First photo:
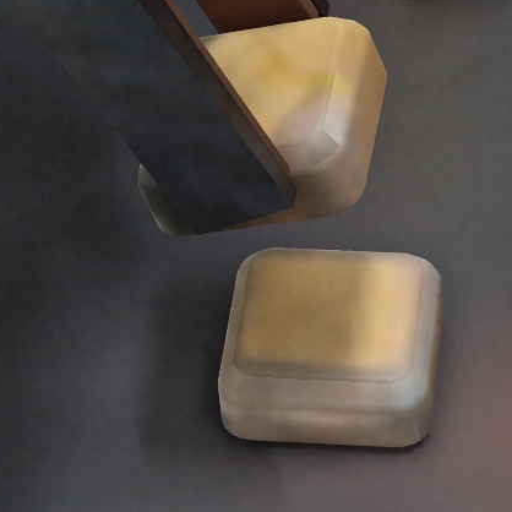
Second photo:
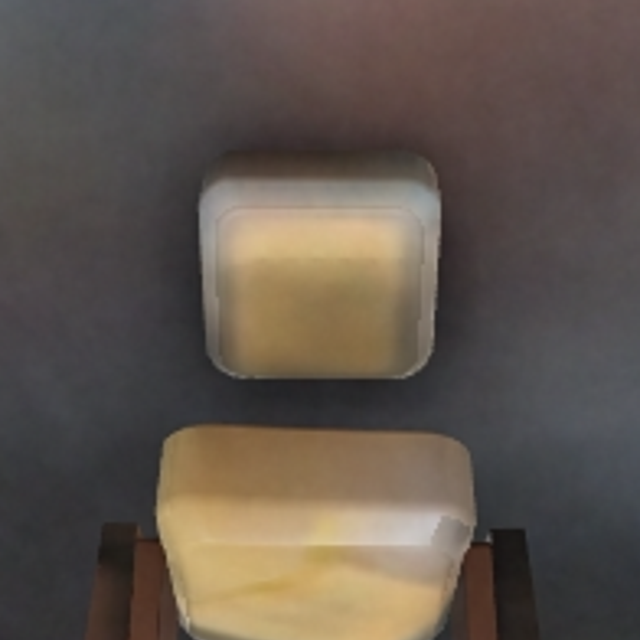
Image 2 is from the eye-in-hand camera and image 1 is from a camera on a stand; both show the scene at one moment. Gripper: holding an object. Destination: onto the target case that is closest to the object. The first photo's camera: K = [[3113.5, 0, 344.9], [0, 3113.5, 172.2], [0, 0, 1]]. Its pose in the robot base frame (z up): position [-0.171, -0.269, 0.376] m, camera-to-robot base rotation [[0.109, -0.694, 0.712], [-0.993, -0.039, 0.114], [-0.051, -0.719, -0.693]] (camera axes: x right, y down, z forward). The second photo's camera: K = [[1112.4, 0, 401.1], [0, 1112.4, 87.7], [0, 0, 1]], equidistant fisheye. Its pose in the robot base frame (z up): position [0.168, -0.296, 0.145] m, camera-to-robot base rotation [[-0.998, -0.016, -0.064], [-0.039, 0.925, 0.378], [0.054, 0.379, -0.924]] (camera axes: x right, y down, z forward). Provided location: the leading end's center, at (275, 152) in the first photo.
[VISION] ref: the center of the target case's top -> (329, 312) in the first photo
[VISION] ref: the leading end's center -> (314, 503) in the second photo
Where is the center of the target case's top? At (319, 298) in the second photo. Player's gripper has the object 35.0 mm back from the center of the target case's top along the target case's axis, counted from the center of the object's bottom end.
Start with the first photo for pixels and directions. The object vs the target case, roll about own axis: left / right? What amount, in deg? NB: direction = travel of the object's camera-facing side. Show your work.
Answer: Across its leading end, its midline runs from (174, 167) to (378, 136)
Matched to the target case, that would run from (174, 169) to (379, 134)
So it's rolled about 2° left
So: Left, 2 deg
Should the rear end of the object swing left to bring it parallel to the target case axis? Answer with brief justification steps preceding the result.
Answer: Leading end at (275, 152)
10 mm back along its center line: (253, 105)
If it were straight, that would be at (271, 104)
The difference has a component of 17.9 px left
At about 6.63 px/mm, that's 17.9 / 6.63 = 2.7 mm
Its rear end leans asin(2.7 / 10) = 16° that way, so its leading end points right
So: No
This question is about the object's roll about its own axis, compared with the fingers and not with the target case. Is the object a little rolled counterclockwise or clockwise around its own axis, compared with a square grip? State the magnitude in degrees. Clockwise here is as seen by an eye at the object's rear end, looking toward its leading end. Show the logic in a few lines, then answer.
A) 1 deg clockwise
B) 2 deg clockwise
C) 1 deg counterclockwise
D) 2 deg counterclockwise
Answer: Across its leading end, its midline runs from (174, 167) to (378, 136)
Square in the fingers, that would run from (174, 169) to (379, 134)
So it's rolled about 2° clockwise
So: B
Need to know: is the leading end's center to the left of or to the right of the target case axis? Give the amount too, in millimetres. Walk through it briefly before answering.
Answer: Leading end at (275, 152), target case at (329, 312)
Gap along the axis ≈ 35.0 mm
Pushed straight on, it lands at (290, 309)
Its miss has a component of 38.7 px left
Scale that way ≈ 6.23 px/mm
Offset = 38.7 / 6.23 = 6.2 mm
So: Left, 6.2 mm
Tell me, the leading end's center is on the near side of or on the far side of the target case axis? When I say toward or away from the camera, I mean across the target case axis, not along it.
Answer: Far side
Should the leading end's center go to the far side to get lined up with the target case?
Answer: No
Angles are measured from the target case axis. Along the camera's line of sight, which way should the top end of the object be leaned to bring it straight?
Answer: Toward the camera
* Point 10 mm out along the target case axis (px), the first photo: (325, 269)
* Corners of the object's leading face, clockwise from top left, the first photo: (193, 93), (393, 62), (363, 215), (154, 244)
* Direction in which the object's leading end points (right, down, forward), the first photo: [0.32, 0.70, 0.63]
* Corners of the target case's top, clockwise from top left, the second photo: (208, 201), (431, 204), (420, 383), (217, 381)
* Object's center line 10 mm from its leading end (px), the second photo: (313, 578)
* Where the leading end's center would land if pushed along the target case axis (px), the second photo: (316, 335)
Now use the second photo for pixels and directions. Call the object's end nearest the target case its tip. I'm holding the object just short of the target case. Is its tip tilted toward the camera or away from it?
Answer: Toward the camera.
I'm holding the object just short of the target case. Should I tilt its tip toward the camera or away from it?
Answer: Away from the camera.
